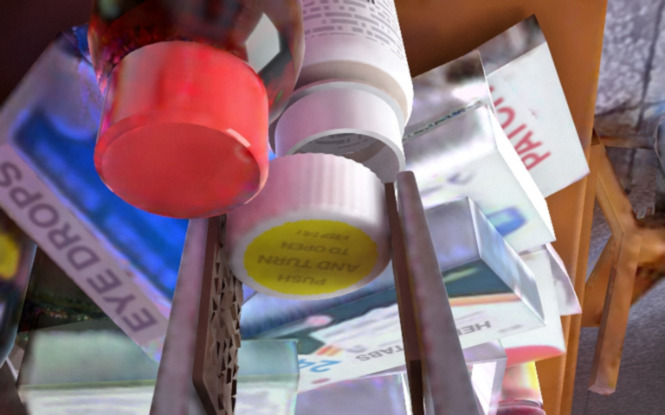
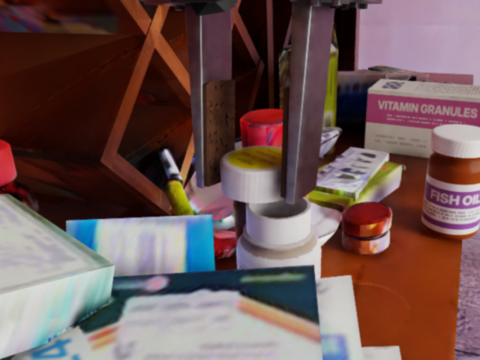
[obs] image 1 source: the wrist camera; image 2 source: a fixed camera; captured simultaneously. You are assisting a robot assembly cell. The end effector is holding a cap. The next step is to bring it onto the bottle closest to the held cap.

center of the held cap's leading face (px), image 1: (307, 206)
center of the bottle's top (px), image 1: (341, 173)
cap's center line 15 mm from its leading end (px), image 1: (310, 260)
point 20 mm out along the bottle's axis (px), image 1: (349, 241)
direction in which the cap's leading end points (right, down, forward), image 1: [-0.07, -0.79, 0.62]
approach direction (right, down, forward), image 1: [-0.08, -0.79, 0.61]
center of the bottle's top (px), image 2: (278, 204)
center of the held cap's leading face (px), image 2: (260, 186)
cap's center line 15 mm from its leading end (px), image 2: (259, 157)
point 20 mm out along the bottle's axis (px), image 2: (277, 165)
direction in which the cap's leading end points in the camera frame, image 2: [0.04, 0.92, 0.38]
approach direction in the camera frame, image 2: [0.04, 0.92, 0.39]
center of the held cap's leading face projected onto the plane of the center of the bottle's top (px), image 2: (260, 201)
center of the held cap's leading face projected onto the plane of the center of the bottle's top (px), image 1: (305, 180)
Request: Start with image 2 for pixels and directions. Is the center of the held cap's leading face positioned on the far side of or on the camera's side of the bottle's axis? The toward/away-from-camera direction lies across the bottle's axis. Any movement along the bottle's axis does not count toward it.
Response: far side
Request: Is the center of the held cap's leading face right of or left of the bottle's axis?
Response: left
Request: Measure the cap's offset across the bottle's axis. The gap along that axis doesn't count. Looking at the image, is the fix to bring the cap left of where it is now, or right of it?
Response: The fix is to bring it right.
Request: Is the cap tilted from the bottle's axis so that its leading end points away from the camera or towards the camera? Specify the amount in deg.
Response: towards, 1 degree
